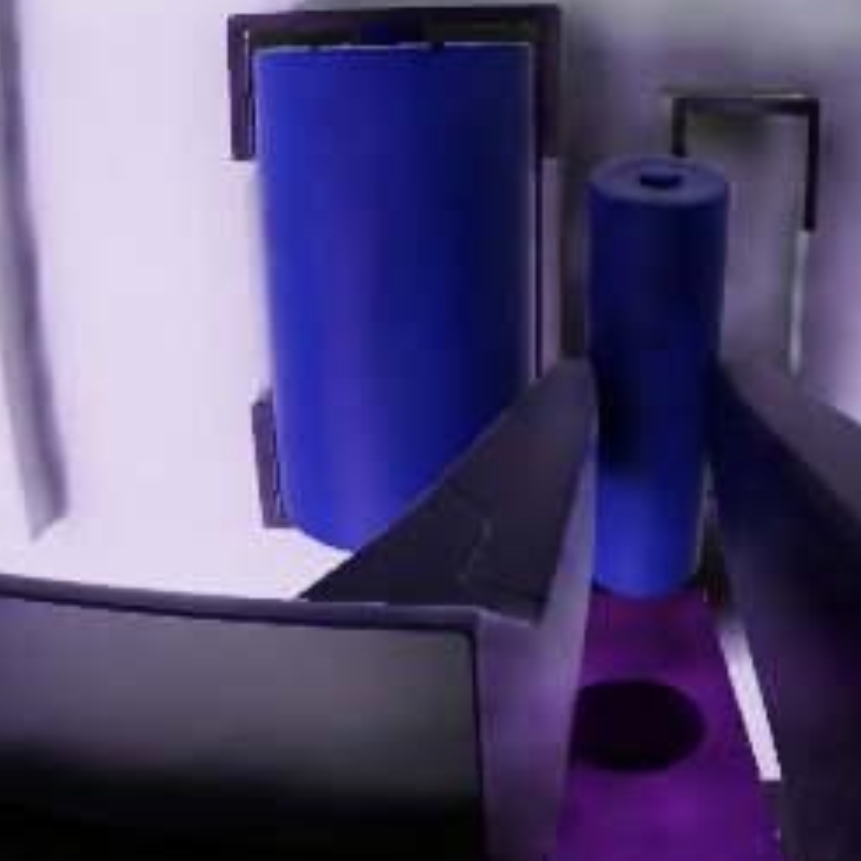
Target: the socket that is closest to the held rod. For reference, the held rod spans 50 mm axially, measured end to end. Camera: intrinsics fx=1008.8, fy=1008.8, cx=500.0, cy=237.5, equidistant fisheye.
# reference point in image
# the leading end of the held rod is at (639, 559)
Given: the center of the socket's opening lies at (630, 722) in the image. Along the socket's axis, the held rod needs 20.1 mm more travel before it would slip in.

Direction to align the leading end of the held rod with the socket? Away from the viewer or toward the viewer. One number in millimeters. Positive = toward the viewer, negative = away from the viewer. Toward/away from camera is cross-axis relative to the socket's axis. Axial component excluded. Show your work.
Leading end at (639, 559), socket at (630, 722)
Gap along the axis ≈ 20.1 mm
Pushed straight in, it lands at (633, 688)
Its miss has a component of 34.7 px away from the viewer
Scale that way ≈ 4.64 px/mm
Offset = 34.7 / 4.64 = 7.5 mm
Answer: +7.5
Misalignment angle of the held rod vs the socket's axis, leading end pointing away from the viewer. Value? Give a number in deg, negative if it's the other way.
+12
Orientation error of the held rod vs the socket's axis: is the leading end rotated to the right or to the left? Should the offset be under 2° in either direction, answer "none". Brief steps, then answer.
Leading end at (639, 559)
50 mm back along its center line: (660, 174)
If it were straight, that would be at (647, 150)
The difference has a component of 12.6 px to the right
At about 9.6 px/mm, that's 12.6 / 9.6 = 1.3 mm
Its tail end leans asin(1.3 / 50) = 1° that way, so its leading end points to the left
Answer: none
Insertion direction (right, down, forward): [0.02, 0.98, 0.20]
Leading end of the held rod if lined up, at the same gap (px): (636, 590)
